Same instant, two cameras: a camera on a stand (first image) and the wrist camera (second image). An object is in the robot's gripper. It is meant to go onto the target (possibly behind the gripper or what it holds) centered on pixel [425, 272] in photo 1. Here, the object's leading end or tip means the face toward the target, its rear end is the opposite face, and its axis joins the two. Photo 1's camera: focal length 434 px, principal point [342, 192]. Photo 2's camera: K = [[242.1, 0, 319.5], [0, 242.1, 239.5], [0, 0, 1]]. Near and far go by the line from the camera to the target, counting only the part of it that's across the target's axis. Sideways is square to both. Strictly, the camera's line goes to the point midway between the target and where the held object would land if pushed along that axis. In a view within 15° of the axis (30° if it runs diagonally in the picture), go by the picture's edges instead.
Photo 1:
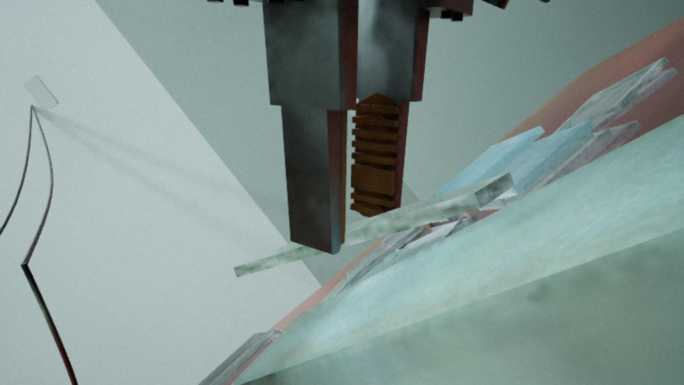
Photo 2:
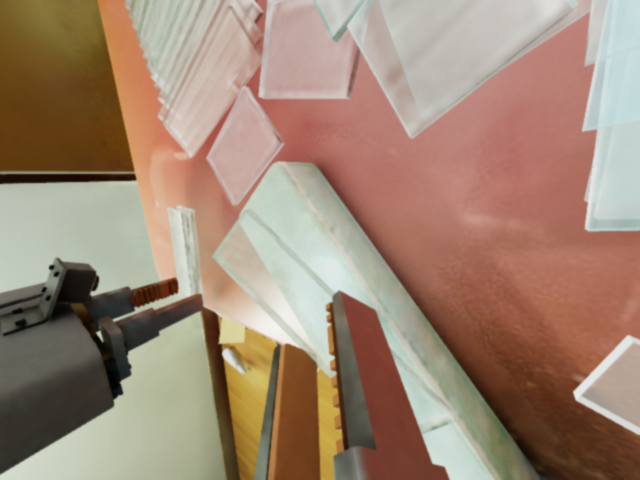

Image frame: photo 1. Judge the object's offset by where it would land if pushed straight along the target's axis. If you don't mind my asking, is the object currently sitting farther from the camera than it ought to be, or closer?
farther
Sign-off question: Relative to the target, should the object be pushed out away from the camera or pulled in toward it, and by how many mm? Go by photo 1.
In toward the camera, 25.5 mm
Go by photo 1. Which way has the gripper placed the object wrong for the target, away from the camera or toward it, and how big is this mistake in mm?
Away from the camera, 25.5 mm.
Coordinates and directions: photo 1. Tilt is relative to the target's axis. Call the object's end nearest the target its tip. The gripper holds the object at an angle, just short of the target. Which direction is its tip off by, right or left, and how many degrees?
Left, 18 degrees
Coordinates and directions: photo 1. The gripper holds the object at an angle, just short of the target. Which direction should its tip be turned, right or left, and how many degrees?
Right, 18 degrees
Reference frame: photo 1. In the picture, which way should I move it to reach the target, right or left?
right
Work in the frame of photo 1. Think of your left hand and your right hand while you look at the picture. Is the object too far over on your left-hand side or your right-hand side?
It's too far over on the left-hand side.
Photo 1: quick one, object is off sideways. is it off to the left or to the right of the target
to the left
